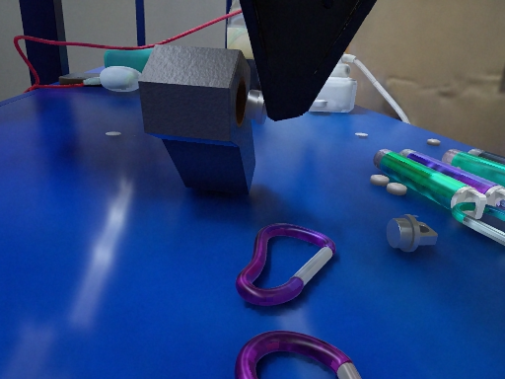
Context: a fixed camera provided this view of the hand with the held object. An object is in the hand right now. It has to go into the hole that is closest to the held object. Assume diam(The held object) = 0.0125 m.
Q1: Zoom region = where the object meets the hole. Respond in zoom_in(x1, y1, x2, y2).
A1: zoom_in(180, 60, 280, 160)
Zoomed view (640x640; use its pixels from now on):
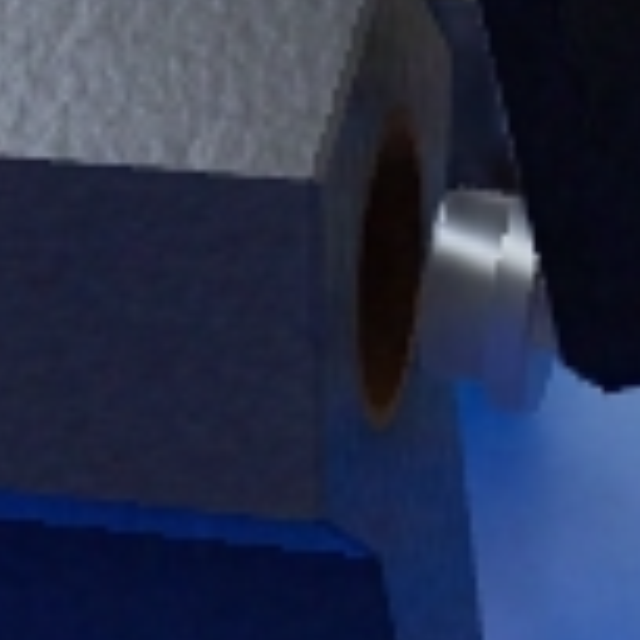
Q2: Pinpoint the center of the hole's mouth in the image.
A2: (391, 269)
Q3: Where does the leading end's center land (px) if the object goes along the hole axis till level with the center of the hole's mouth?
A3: (384, 275)
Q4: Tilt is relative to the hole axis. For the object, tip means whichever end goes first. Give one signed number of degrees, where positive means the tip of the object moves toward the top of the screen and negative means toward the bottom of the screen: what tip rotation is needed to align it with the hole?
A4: -5
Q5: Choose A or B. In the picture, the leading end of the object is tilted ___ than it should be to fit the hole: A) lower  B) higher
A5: B
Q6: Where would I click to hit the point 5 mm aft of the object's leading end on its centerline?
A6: (528, 295)
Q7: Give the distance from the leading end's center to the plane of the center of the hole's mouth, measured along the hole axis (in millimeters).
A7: 3.0 mm
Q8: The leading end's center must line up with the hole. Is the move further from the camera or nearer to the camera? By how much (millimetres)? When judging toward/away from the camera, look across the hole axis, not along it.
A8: Further, 1.6 mm
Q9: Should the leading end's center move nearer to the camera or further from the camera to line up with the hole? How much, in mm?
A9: Further, 1.6 mm
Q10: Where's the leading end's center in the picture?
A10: (439, 280)
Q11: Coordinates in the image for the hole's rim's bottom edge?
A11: (380, 410)
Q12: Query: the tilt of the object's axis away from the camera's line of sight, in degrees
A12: 79°
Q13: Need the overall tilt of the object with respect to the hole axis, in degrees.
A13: 5°
